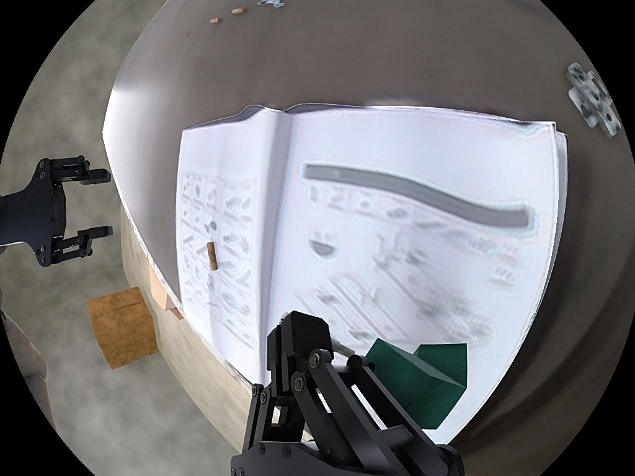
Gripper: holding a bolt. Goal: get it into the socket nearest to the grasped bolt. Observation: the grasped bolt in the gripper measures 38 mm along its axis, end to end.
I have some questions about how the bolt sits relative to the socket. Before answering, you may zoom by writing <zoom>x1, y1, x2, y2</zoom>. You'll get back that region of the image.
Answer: <zoom>290, 310, 390, 410</zoom>
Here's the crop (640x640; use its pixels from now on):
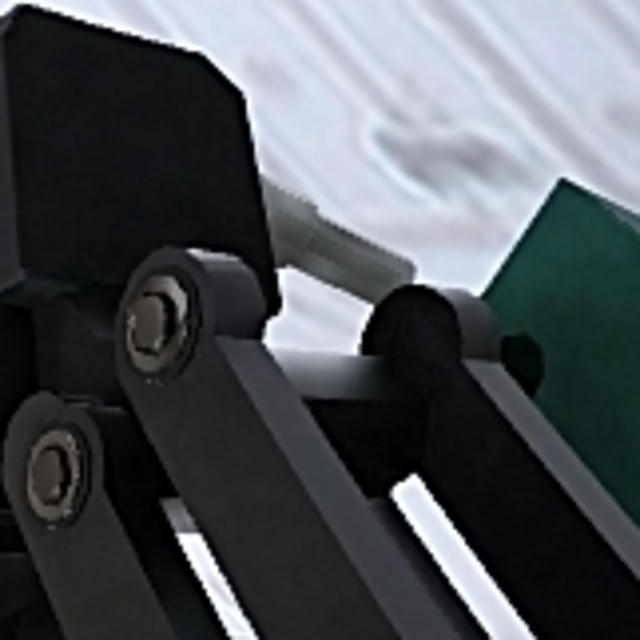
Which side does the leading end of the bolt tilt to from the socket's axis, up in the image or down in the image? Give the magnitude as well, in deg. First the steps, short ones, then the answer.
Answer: Leading end at (396, 284)
10 mm back along its center line: (291, 233)
If it were straight, that would be at (291, 236)
The difference has a component of 2.6 px up in the image
At about 13.76 px/mm, that's 2.6 / 13.76 = 0.2 mm
Its tail end leans asin(0.2 / 10) = 1° that way, so its leading end points down in the image
Answer: Down, 1°
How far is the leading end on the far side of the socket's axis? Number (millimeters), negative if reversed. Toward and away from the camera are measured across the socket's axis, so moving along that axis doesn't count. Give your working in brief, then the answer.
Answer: Leading end at (396, 284), socket at (506, 380)
Gap along the axis ≈ 8.6 mm
Pushed straight in, it lands at (479, 319)
Its miss has a component of 50.6 px away from the camera
Scale that way ≈ 8.23 px/mm
Offset = 50.6 / 8.23 = 6.1 mm
Answer: 6.1
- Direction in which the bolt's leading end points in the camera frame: [0.81, 0.57, 0.18]
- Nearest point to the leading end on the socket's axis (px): (420, 346)
